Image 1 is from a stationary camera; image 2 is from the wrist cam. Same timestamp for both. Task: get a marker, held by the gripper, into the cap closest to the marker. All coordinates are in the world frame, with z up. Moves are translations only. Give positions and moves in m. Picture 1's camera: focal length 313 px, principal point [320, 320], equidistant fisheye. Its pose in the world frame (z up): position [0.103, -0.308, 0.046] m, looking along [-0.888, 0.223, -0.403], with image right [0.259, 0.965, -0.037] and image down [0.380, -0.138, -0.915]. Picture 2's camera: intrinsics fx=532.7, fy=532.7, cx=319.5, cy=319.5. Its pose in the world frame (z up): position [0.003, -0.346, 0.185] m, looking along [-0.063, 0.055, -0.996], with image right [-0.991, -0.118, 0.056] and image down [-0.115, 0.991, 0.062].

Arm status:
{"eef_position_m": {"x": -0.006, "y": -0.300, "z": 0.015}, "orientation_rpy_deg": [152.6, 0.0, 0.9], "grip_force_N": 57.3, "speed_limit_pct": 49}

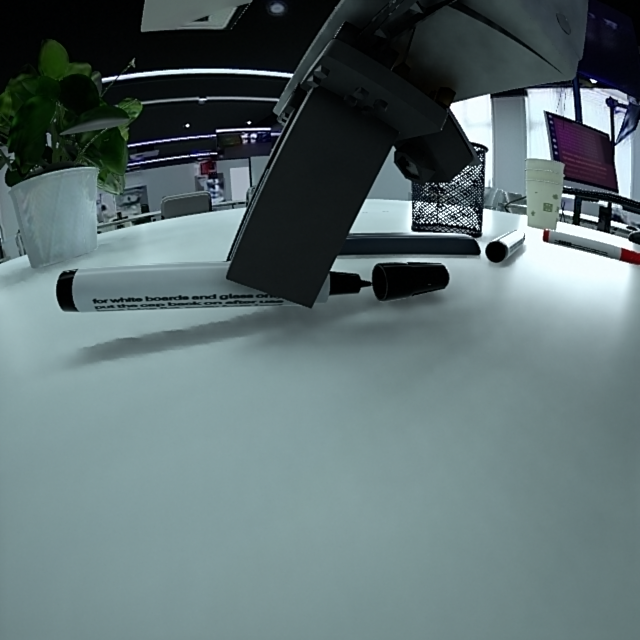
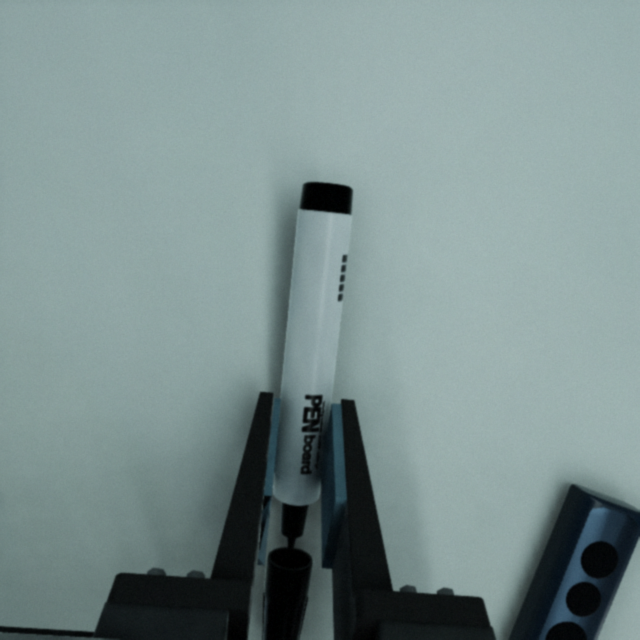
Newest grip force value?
57.3 N
